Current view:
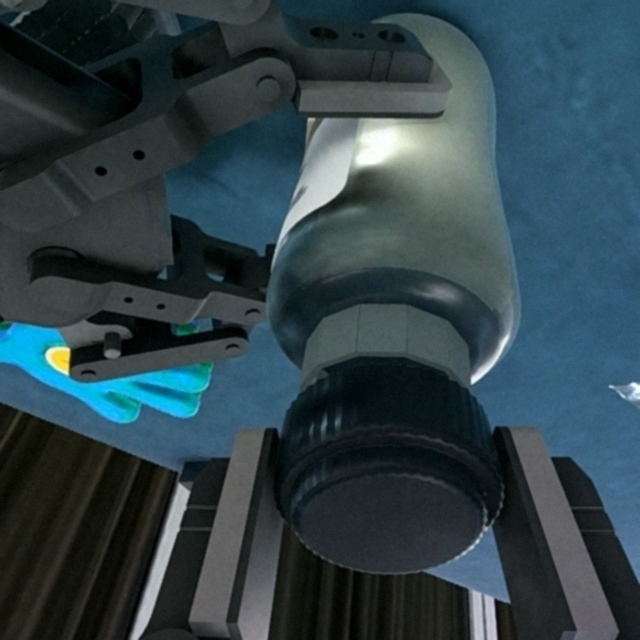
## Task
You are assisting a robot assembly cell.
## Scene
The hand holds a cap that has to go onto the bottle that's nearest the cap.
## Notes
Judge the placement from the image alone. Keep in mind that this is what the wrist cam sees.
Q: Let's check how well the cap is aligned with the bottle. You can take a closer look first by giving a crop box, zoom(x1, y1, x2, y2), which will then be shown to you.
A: zoom(240, 290, 520, 570)
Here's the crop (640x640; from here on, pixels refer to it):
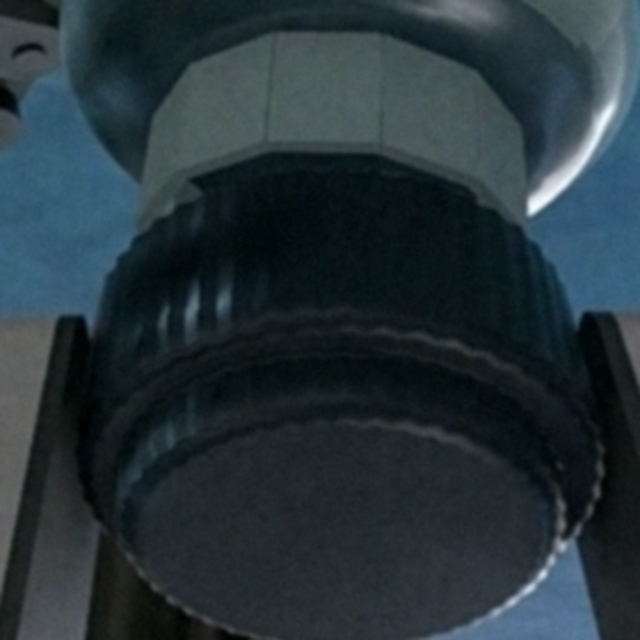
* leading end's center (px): (327, 336)
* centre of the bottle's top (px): (330, 257)
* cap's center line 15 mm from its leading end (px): (337, 485)
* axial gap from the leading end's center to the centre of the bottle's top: 7 mm
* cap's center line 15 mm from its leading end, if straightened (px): (319, 504)
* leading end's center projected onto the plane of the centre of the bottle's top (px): (331, 266)

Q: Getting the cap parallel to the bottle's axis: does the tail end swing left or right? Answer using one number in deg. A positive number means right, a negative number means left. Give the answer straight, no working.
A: -5

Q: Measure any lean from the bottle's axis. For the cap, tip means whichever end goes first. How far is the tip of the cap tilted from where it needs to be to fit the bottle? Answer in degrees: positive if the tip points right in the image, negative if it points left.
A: -5°

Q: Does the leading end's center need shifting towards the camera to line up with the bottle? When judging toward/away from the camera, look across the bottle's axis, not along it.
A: yes

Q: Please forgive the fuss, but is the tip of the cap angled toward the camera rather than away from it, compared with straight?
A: No

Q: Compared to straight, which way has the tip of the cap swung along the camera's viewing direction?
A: Away from the camera
